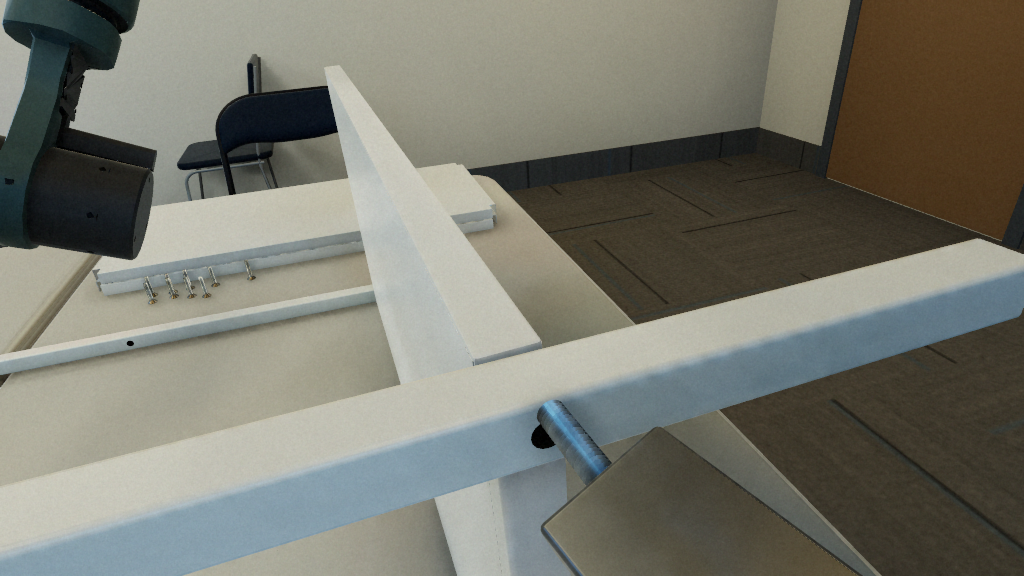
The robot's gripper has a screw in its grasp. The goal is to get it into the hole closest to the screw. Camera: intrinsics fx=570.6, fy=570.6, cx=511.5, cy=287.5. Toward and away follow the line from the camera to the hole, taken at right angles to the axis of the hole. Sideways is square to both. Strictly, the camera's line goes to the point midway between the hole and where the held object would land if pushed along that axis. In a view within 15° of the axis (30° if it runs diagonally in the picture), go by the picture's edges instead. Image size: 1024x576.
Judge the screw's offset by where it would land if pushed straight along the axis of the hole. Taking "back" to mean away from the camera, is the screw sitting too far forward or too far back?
too far forward
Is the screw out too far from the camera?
No
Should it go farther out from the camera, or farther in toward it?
Farther out from the camera, 10 mm.
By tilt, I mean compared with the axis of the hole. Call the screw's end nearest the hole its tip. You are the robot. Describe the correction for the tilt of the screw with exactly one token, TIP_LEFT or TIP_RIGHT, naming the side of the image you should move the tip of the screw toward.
TIP_RIGHT
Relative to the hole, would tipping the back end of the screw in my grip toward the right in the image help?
No
